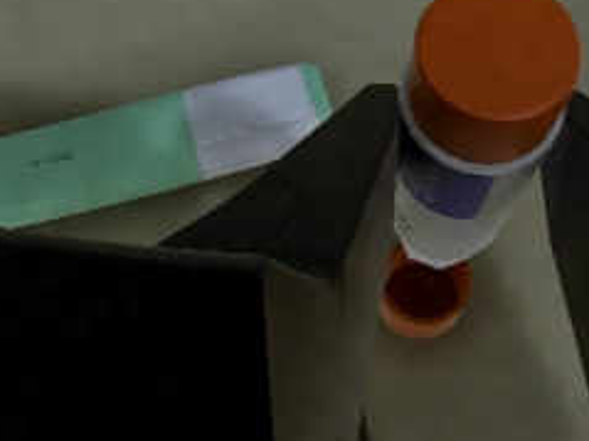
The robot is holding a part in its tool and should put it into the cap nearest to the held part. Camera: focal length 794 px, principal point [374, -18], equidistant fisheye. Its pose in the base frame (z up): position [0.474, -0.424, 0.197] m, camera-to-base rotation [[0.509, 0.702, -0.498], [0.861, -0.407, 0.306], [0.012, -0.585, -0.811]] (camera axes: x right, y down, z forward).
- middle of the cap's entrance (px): [425, 279]
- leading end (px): [439, 227]
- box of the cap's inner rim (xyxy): [384, 241, 465, 318]
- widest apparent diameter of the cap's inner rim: 81 px
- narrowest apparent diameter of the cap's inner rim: 76 px
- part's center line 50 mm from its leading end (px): [469, 137]
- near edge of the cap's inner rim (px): [414, 317]
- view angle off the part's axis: 15°
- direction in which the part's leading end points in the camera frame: [-0.01, 0.53, 0.85]
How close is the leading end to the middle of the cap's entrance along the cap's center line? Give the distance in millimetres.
Unclear when looking along the axis: probably 22 to 42 mm. A look from the side would help.
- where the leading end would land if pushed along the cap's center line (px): [428, 265]
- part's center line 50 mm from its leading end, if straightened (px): [469, 115]
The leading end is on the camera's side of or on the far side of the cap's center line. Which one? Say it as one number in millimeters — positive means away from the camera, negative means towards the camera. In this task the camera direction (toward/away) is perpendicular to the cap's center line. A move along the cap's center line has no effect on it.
+3.5
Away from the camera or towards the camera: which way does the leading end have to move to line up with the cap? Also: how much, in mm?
towards, 3.5 mm
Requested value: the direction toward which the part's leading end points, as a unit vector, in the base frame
[-0.06, 0.04, -1.00]
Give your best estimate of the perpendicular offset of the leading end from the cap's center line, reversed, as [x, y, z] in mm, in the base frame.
[2.6, -2.4, 0.0]
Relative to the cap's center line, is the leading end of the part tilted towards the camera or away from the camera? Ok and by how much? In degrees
away, 4°
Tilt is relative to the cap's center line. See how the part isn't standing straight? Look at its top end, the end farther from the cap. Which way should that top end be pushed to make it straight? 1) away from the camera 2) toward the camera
1
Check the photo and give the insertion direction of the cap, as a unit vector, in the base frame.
[0.00, 0.00, -1.00]
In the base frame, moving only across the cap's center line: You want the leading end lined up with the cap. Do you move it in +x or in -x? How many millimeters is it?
+x, 2.6 mm
